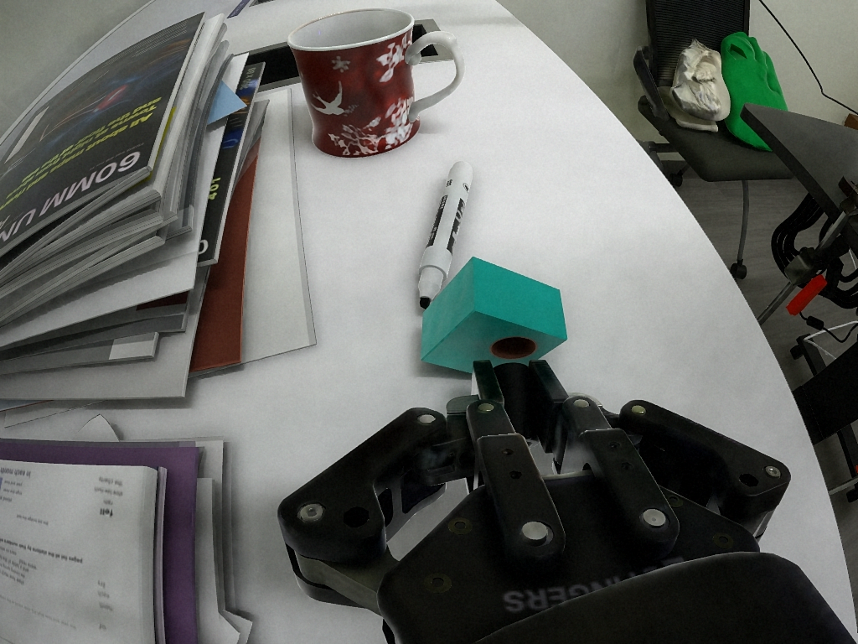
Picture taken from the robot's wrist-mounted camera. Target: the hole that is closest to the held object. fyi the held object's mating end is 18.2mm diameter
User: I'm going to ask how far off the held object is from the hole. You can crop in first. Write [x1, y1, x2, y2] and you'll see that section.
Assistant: [450, 310, 600, 460]
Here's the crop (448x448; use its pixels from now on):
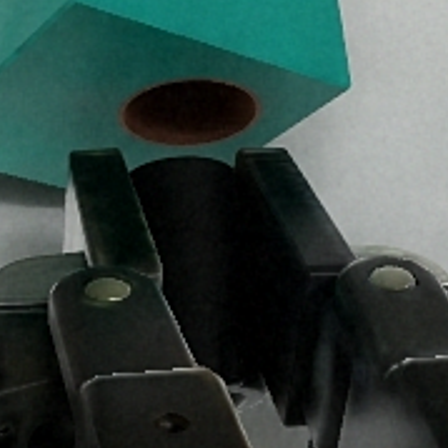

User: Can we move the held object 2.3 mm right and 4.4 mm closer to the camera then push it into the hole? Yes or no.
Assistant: No. Tilt the held object's rear end 2° left and 2° closer to the camera, pivoting on its leading end. Then make that move, and push it straight in.
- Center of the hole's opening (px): [190, 114]
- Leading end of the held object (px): [178, 179]
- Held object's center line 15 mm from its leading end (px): [187, 280]
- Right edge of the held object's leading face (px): [237, 173]
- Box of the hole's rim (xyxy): [123, 80, 256, 144]
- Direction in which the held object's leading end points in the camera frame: [-0.01, -0.86, 0.51]
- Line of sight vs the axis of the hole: 62°
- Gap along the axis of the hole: 7.8 mm
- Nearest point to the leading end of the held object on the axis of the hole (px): [193, 164]
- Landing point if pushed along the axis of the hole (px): [175, 130]
